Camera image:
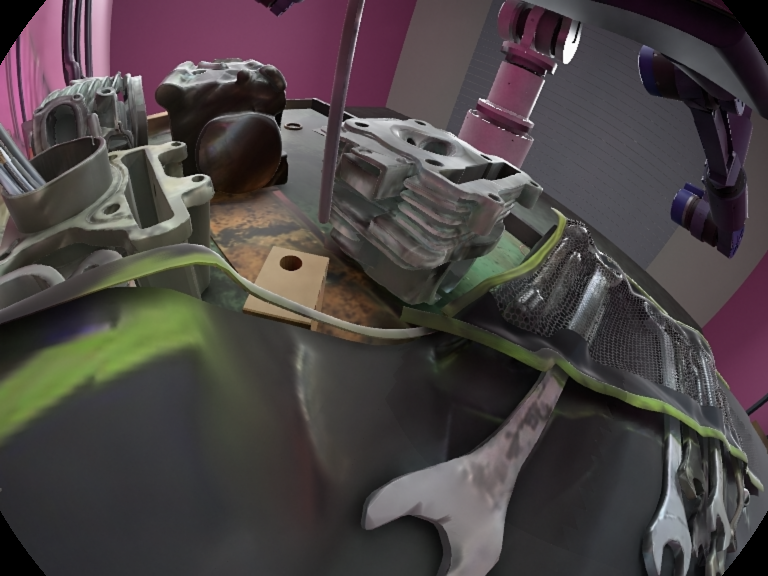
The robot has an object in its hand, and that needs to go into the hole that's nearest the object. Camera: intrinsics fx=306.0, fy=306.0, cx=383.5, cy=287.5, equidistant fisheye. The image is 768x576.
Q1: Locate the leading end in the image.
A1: (323, 220)
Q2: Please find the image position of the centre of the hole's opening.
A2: (290, 262)
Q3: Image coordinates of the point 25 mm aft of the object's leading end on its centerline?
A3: (328, 171)
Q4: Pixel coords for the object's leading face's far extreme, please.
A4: (323, 217)
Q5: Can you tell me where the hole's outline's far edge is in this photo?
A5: (292, 255)
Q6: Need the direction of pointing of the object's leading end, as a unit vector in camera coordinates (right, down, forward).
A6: [-0.20, 0.63, 0.75]
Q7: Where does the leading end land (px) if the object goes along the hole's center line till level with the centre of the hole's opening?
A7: (317, 259)
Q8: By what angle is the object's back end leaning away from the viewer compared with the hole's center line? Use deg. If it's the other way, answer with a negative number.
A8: -5
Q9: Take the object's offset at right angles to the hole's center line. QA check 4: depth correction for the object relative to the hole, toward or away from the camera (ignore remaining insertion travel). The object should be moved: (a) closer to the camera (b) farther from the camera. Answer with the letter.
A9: a
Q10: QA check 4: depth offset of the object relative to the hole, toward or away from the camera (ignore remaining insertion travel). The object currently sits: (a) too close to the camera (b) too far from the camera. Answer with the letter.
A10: b
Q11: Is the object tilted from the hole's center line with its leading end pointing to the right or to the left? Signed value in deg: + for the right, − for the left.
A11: 3
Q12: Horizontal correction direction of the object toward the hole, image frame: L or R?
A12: L
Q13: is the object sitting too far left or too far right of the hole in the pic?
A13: too far right
